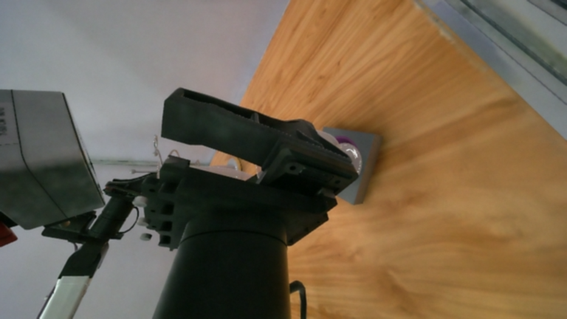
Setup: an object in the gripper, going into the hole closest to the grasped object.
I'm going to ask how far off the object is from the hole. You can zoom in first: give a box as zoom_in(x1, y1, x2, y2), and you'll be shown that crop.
zoom_in(290, 100, 390, 200)
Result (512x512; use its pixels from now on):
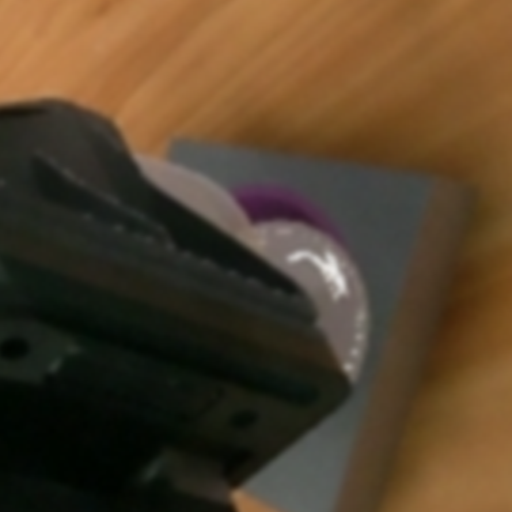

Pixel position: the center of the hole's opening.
(242, 304)

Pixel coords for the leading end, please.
(271, 328)

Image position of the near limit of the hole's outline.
(344, 311)

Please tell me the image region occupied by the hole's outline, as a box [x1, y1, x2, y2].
[160, 195, 344, 413]

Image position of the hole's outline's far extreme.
(160, 299)

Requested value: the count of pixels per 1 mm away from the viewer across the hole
3.0

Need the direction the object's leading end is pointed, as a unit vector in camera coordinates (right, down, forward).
[0.84, 0.11, 0.54]

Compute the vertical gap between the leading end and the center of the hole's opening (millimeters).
3.0

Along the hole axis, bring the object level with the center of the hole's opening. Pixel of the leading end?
(279, 328)

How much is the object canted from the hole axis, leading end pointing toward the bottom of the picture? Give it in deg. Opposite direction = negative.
3

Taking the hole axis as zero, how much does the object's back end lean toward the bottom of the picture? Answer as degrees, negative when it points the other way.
-3

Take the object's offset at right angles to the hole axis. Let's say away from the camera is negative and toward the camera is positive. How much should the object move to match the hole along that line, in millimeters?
-12.3 mm

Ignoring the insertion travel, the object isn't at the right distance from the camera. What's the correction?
Move it farther from the camera.
